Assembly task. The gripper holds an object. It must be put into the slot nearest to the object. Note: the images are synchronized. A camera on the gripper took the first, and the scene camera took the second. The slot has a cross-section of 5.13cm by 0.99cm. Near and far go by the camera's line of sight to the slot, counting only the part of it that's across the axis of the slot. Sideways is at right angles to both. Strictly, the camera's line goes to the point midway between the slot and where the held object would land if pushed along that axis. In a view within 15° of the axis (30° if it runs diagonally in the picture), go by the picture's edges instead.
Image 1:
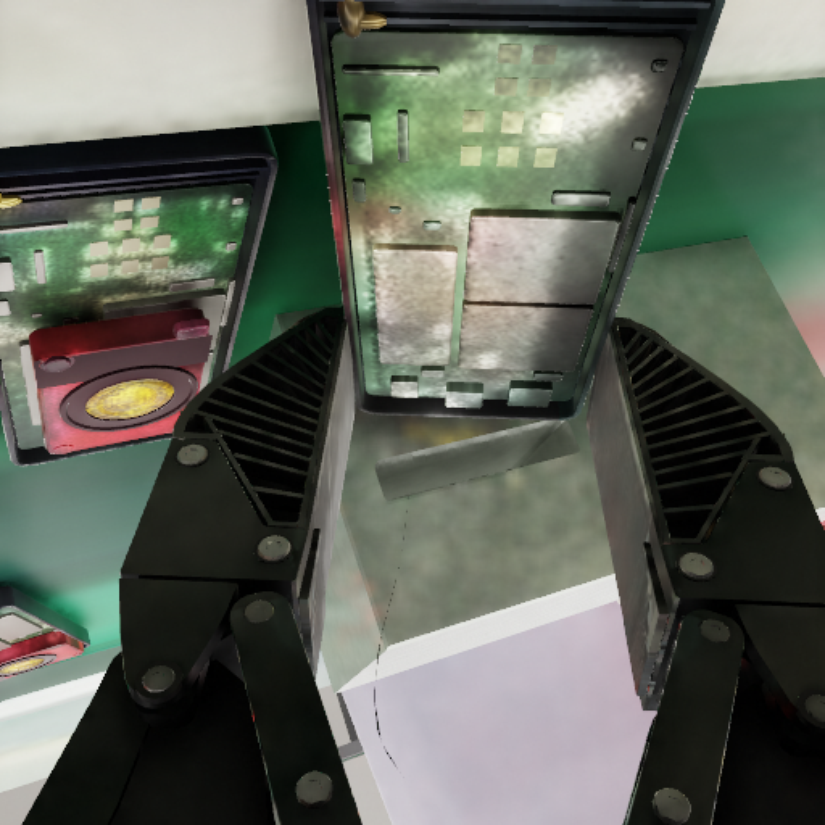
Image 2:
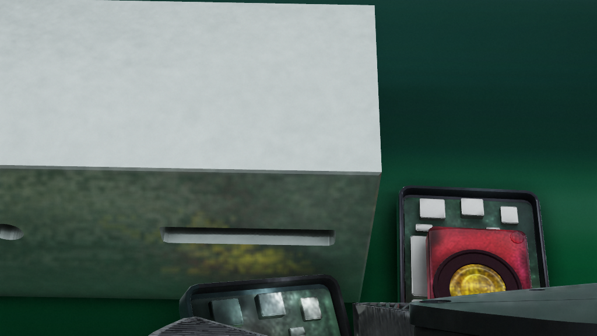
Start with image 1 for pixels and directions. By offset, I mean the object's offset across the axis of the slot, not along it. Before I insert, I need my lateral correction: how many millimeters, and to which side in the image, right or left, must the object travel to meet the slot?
10.0 mm, right
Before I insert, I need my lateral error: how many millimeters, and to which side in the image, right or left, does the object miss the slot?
10.0 mm, left
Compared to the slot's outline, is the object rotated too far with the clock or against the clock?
with
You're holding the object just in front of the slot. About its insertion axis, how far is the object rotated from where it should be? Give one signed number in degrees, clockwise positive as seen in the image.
+22.5°
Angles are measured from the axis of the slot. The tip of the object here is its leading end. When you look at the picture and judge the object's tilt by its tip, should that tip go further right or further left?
The tip should go further left.
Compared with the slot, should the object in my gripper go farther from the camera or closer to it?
It should go closer to the camera.
